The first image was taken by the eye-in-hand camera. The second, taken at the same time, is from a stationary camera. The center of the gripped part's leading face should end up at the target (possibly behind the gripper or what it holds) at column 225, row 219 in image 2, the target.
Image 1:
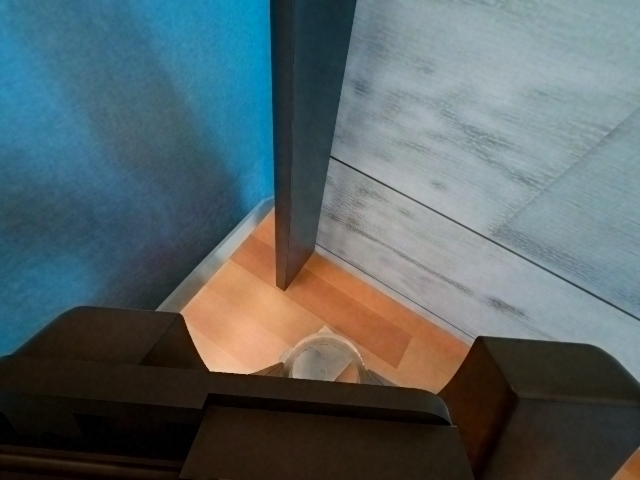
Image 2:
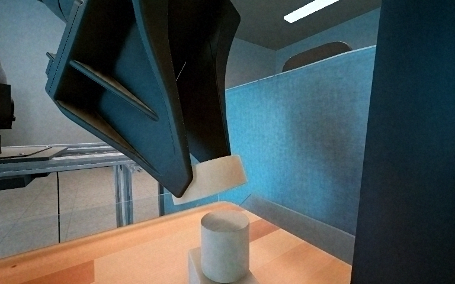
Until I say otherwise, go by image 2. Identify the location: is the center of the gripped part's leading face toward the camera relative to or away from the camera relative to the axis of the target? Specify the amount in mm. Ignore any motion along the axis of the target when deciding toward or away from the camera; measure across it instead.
9.2 mm toward

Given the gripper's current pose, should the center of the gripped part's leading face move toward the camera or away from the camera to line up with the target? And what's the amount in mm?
9.2 mm away

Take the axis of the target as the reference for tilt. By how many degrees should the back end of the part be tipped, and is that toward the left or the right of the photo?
16°, toward the right.

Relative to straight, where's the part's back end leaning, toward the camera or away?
It's leaning away from the camera.

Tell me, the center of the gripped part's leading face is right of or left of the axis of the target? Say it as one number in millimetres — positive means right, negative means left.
-7.3

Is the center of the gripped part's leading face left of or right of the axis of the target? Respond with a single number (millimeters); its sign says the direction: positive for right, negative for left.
-7.3
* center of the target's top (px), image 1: (301, 370)
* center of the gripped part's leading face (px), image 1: (324, 372)
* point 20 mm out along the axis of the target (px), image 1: (302, 366)
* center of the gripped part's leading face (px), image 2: (211, 192)
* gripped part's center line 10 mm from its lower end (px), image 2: (206, 174)
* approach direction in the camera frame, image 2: [0.01, 1.00, 0.07]
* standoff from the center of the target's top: 19.4 mm
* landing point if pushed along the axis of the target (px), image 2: (212, 227)
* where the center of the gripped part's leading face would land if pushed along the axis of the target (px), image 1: (321, 376)
